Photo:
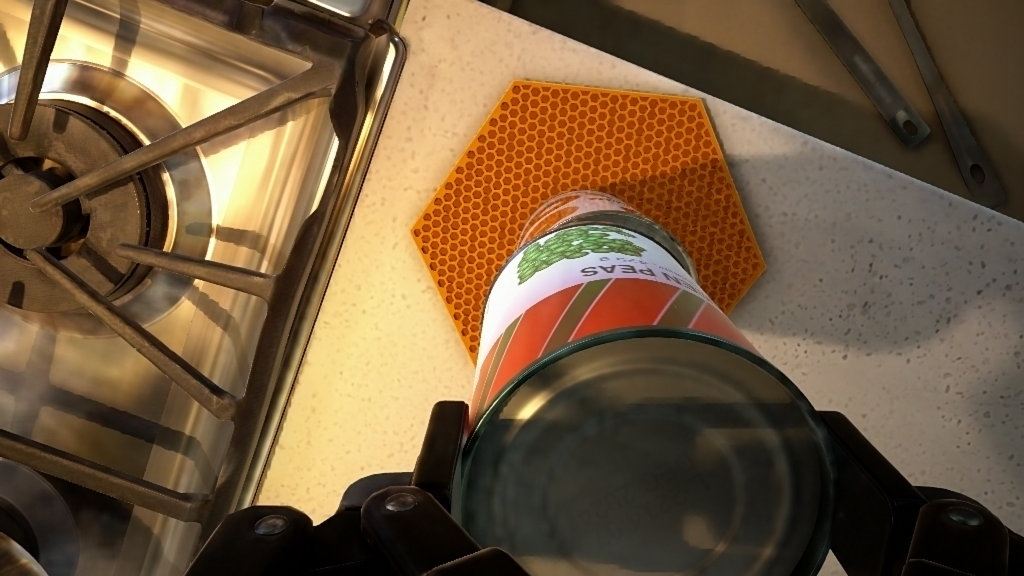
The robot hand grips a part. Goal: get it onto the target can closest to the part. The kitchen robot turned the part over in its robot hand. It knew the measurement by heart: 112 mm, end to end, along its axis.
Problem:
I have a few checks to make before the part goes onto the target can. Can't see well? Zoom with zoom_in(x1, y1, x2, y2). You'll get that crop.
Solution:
zoom_in(400, 10, 890, 500)
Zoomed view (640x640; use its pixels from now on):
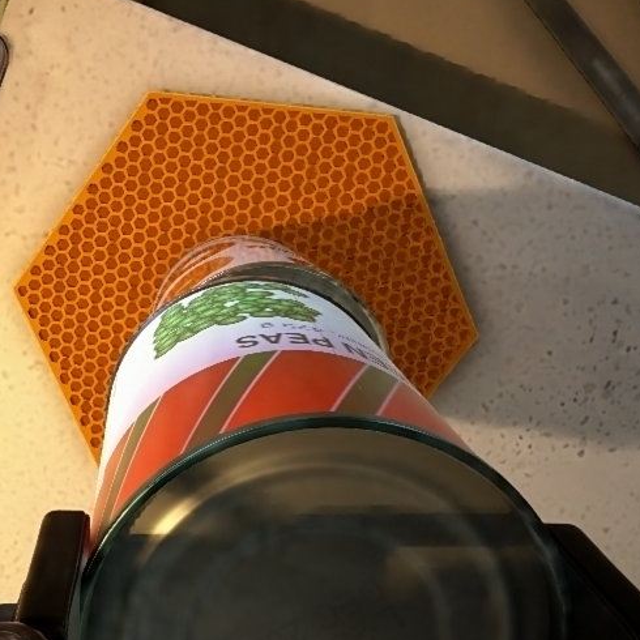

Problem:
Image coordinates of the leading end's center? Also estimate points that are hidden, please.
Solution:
(249, 417)

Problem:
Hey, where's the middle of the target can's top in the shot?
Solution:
(269, 384)

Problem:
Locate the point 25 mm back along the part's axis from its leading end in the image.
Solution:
(259, 450)

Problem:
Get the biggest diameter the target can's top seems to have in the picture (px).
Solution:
247

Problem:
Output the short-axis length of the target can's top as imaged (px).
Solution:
237

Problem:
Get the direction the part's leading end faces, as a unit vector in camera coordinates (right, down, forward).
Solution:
[0.01, -0.26, 0.96]

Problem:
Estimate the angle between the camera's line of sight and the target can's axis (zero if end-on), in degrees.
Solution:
14

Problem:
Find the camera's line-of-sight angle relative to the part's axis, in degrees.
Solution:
19

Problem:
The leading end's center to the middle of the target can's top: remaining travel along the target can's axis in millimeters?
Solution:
Hard to tell when looking along the axis: probably 17 to 47 mm. A look from the side would settle it.

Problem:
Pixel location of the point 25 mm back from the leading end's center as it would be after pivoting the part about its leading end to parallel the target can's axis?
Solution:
(258, 444)

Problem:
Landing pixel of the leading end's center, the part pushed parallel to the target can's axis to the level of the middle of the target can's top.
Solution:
(237, 385)

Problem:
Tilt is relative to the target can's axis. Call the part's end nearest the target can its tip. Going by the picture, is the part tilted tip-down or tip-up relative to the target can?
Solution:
tip-up

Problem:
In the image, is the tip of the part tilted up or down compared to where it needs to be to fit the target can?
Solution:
up

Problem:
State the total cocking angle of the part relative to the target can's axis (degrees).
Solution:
4
